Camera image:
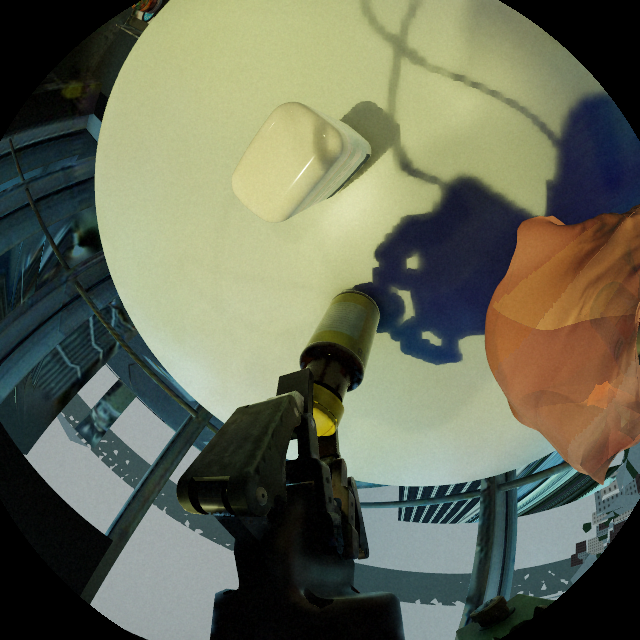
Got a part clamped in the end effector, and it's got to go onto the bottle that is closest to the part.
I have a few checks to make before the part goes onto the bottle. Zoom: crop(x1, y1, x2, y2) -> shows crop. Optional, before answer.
crop(260, 340, 360, 440)
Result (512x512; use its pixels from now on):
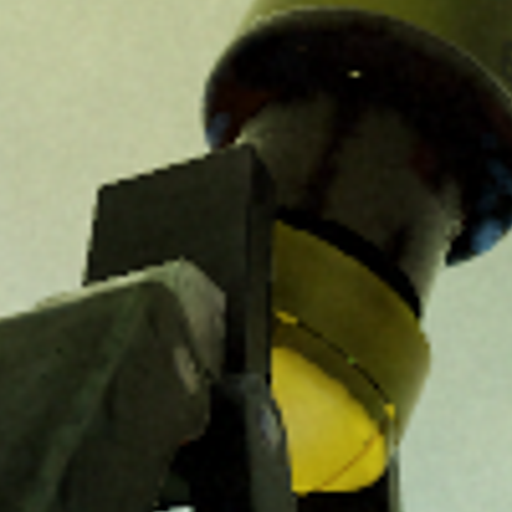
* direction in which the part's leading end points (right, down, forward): [0.42, -0.58, 0.70]

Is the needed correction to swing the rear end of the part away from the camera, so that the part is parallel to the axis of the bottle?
no
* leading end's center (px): (291, 313)
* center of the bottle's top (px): (303, 288)

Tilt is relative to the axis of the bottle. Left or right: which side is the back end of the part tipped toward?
Left

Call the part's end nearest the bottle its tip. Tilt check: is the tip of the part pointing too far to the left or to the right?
right
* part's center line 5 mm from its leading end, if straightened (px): (278, 343)
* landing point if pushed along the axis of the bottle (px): (299, 295)
